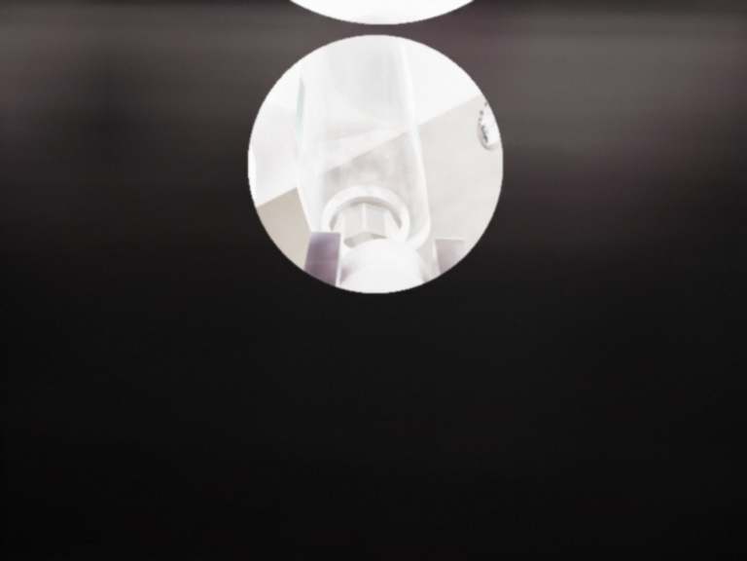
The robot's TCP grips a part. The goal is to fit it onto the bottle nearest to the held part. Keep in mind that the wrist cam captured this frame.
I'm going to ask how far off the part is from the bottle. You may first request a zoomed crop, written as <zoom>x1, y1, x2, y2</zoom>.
<zoom>270, 80, 510, 320</zoom>
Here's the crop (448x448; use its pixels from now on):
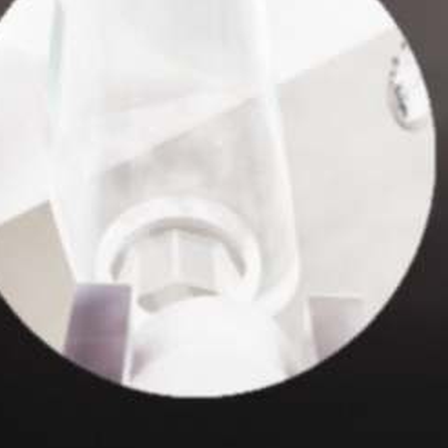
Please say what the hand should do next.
Swing the part's tail end 18.9 deg to the far side, pivoting on its leading end. Shift the part 0.37 cm left and 0.60 cm to the far side. Then push it straight on.
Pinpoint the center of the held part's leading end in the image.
(209, 381)
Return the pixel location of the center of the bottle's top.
(179, 325)
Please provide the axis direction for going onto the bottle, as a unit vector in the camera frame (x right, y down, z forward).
[-0.02, -0.63, 0.77]
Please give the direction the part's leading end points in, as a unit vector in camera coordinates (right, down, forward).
[0.00, -0.35, 0.94]
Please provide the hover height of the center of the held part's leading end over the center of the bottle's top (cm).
1.98 cm
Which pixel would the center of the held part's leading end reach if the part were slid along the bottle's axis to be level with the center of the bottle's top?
(204, 290)
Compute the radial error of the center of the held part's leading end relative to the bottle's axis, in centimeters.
0.70 cm
